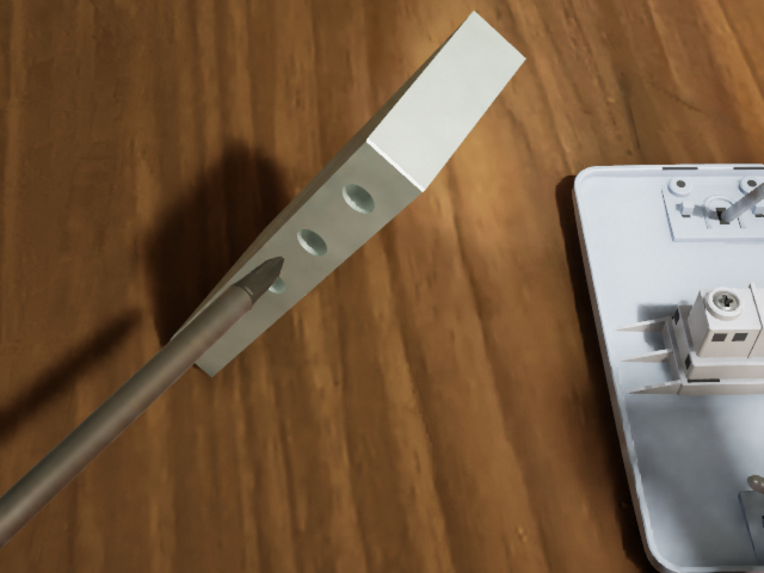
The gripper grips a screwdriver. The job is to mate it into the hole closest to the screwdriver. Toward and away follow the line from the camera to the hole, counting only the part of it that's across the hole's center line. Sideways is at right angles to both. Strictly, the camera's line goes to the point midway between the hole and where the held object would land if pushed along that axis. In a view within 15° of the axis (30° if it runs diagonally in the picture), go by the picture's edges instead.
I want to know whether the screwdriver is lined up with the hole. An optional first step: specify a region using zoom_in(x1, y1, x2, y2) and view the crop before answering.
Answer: zoom_in(190, 210, 380, 400)
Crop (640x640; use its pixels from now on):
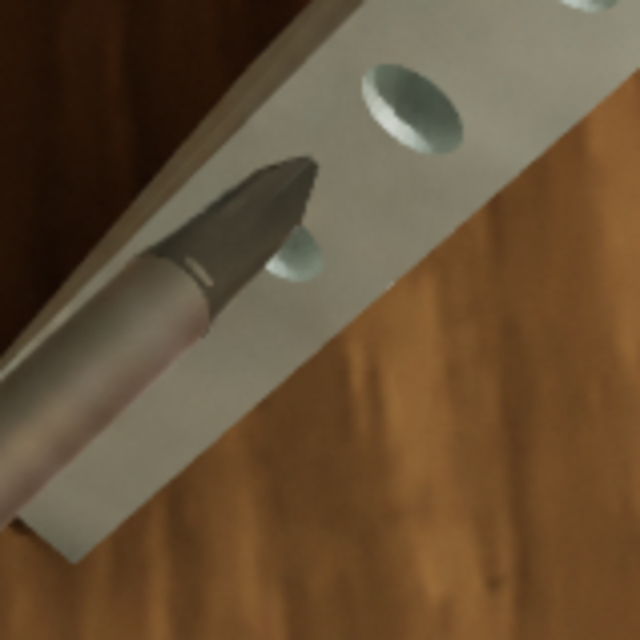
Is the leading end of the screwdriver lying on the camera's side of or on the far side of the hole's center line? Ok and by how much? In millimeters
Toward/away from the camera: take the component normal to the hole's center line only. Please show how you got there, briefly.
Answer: Leading end at (310, 163), hole at (412, 109)
Gap along the axis ≈ 6.0 mm
Pushed straight in, it lands at (365, 97)
Its miss has a component of 20.5 px away from the camera
Scale that way ≈ 9.41 px/mm
Offset = 20.5 / 9.41 = 2.2 mm
So: far side, 2.2 mm
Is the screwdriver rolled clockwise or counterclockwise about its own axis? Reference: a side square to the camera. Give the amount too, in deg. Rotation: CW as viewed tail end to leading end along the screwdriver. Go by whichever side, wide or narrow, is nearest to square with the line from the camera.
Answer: clockwise, 6°
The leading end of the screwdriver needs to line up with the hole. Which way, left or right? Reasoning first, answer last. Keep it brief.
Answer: Leading end at (310, 163), hole at (412, 109)
Gap along the axis ≈ 6.0 mm
Pushed straight in, it lands at (365, 97)
Its miss has a component of 44.6 px left
Scale that way ≈ 17.02 px/mm
Offset = 44.6 / 17.02 = 2.6 mm
So: right
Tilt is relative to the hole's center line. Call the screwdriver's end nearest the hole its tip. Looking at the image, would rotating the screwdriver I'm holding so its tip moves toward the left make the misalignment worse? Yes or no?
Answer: No
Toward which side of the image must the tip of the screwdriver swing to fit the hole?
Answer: Left
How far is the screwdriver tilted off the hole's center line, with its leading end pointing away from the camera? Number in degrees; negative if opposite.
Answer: 10
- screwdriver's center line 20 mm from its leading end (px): (114, 346)
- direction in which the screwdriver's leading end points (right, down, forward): [0.49, -0.52, 0.70]
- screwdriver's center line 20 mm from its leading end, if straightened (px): (118, 396)
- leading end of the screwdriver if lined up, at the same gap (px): (358, 176)
